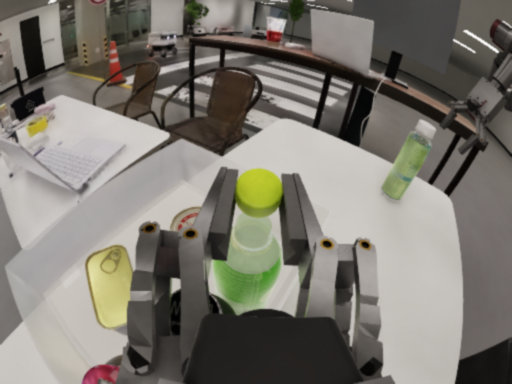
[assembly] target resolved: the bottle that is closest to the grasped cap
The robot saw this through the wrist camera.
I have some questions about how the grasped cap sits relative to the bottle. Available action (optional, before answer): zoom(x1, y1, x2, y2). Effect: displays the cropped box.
zoom(180, 130, 300, 250)
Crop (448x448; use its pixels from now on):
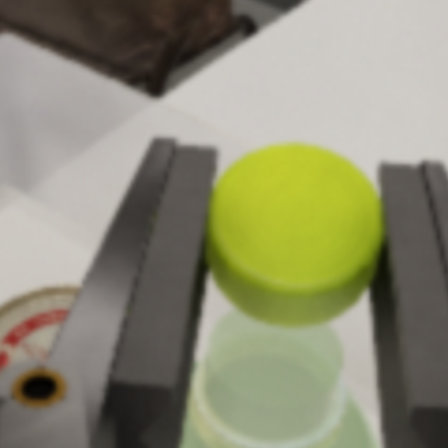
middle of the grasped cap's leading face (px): [291, 249]
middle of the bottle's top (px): [276, 350]
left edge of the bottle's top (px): [208, 339]
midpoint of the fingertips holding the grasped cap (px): [294, 201]
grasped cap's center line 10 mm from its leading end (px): [295, 220]
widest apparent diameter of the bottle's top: 137 px
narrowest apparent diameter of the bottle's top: 105 px
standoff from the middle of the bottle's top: 19 mm
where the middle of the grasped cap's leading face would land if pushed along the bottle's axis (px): [280, 317]
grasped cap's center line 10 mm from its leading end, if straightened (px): [298, 207]
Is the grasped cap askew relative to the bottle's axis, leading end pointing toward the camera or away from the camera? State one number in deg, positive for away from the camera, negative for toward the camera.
+17.2
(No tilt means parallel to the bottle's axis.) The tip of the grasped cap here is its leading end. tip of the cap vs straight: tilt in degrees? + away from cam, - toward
+17.2°
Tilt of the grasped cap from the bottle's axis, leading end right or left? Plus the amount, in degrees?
right, 0.9 degrees
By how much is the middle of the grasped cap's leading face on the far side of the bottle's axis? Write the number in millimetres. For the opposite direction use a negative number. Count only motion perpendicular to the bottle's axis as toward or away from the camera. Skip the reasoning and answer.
+8
